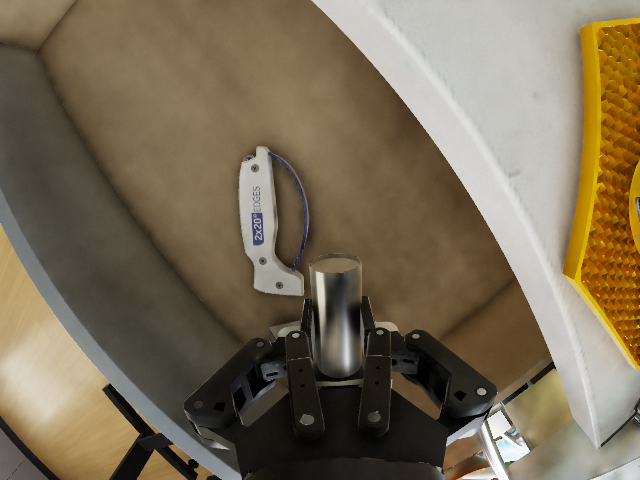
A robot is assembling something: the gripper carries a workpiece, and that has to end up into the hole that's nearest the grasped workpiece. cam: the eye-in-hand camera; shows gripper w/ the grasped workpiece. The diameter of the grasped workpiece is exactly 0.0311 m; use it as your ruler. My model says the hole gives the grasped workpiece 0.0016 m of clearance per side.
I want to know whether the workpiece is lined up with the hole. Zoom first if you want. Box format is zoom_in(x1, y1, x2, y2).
zoom_in(240, 210, 430, 400)
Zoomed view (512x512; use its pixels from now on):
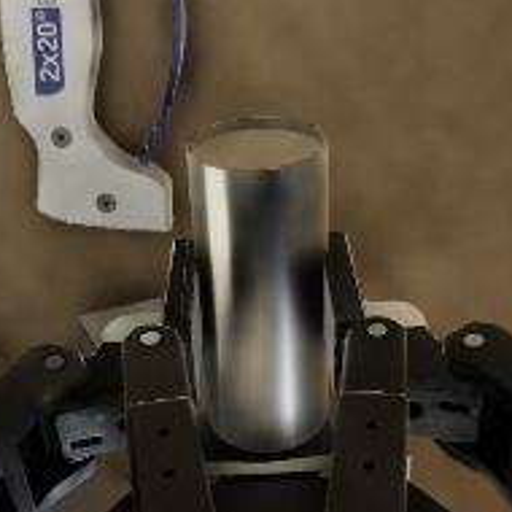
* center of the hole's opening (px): (259, 436)
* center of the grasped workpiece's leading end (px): (267, 413)
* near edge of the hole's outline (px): (260, 476)
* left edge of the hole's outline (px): (194, 438)
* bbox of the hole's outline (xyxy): [194, 400, 324, 476]
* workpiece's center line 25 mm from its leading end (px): (264, 337)
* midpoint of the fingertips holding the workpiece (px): (262, 269)
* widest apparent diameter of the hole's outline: 130 px
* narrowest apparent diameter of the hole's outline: 75 px
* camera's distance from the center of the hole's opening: 23.0 cm
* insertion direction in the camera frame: [0.06, 0.97, 0.22]
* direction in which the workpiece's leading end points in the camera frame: [0.06, 0.95, 0.31]
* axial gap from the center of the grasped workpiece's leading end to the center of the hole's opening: 0.64 cm
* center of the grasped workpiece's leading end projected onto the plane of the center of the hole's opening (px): (268, 432)
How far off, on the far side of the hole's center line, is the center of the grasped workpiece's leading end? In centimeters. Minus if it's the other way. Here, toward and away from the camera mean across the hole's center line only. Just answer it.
0.18
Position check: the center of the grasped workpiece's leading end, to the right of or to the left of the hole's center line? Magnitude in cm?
right, 0.25 cm
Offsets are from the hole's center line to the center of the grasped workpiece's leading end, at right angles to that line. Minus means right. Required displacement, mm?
2.5 mm
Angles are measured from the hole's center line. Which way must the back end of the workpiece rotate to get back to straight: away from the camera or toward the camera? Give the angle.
Away from the camera, 5°
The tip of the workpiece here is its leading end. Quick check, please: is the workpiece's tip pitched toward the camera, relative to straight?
No
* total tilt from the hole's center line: 5°
